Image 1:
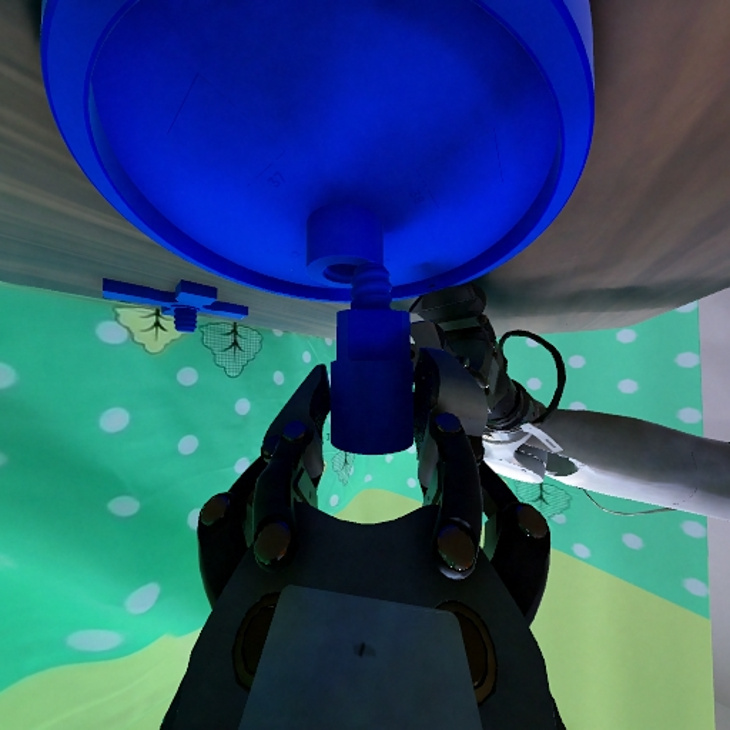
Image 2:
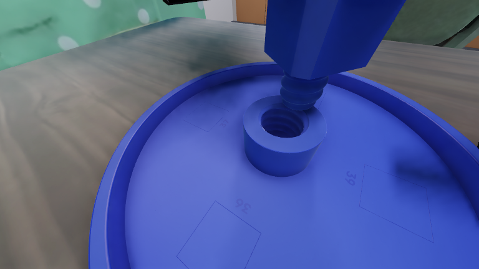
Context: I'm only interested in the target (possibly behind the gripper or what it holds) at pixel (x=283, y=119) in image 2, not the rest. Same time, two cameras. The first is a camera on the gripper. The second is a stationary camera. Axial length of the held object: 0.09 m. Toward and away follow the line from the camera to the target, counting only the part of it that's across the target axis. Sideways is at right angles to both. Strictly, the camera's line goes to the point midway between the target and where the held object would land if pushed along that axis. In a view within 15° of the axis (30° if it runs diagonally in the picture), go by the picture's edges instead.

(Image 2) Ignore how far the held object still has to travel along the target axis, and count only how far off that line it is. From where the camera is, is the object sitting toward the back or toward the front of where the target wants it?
back
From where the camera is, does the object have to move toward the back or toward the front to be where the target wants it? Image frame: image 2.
front
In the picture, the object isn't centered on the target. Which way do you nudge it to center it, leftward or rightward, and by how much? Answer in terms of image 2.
Leftward, 4.6 mm
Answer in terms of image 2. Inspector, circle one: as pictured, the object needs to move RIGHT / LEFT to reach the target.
Left
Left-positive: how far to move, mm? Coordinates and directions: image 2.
4.6 mm
